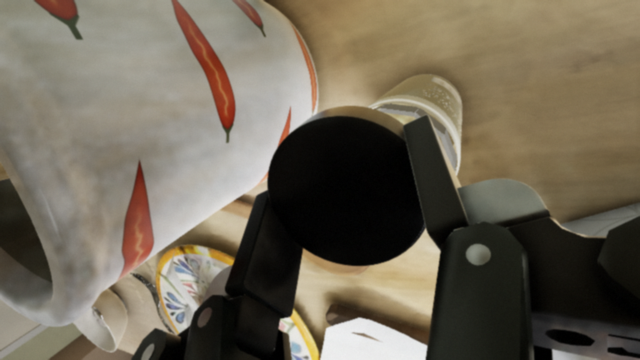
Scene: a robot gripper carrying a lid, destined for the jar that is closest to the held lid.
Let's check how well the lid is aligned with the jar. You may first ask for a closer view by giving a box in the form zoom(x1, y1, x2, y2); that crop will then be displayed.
zoom(230, 20, 490, 280)
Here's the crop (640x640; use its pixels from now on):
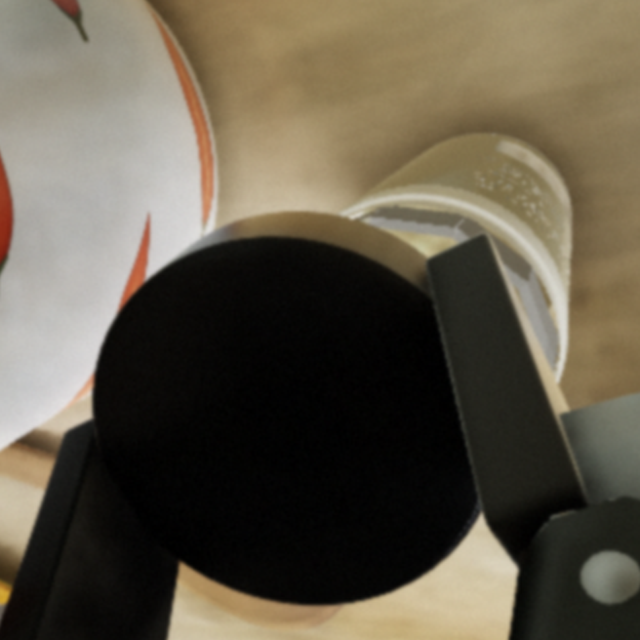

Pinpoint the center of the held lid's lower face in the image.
(298, 397)

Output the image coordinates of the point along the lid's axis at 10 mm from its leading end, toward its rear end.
(281, 431)

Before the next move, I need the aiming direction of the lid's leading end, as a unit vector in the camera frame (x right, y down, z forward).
[0.31, -0.41, 0.86]

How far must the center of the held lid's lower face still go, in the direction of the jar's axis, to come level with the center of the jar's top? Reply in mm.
15 mm

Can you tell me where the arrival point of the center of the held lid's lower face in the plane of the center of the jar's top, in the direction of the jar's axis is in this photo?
(330, 359)

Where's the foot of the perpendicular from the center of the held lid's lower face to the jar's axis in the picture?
(363, 408)

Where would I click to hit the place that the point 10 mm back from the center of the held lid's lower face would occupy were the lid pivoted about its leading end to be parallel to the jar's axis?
(271, 429)

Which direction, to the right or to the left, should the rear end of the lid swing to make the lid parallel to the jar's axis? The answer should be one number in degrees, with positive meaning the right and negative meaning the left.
-7.0

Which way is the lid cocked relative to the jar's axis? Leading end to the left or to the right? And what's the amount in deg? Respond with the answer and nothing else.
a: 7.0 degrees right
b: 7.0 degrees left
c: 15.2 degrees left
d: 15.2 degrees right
b
